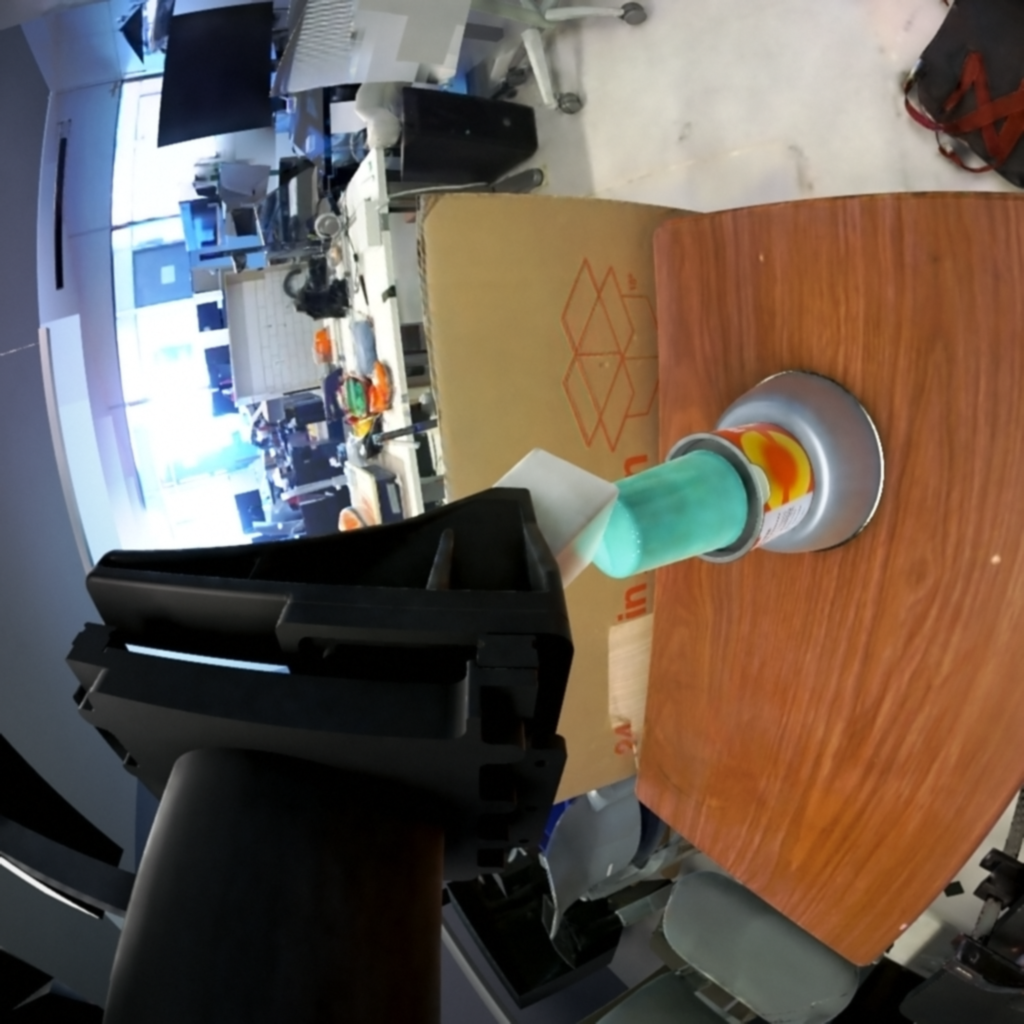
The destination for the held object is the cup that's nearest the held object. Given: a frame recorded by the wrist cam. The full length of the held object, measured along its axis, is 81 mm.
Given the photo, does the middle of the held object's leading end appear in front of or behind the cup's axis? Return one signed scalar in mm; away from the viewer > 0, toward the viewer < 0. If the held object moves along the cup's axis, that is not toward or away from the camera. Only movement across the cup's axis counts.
-9
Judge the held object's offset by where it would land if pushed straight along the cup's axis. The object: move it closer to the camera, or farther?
Farther
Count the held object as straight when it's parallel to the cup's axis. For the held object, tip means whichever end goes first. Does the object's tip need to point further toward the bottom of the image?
Yes
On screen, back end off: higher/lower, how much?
Lower, 18°
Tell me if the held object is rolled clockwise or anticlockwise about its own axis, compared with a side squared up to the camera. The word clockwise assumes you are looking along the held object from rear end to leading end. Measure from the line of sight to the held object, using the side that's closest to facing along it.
anticlockwise
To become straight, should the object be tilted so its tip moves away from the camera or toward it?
It should be tilted so its tip moves toward the camera.
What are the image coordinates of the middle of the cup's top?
(606, 534)
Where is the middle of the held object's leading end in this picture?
(565, 504)
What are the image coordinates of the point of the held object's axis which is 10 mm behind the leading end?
(553, 516)
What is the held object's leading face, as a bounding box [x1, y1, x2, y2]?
[517, 445, 621, 560]
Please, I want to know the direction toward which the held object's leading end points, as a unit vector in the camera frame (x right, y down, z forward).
[0.52, -0.44, 0.73]
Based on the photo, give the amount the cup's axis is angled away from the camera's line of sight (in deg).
52°
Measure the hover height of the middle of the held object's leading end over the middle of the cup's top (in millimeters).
22 mm
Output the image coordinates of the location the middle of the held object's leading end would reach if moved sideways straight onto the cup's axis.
(564, 548)
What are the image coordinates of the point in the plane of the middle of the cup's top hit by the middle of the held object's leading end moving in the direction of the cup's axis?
(608, 492)
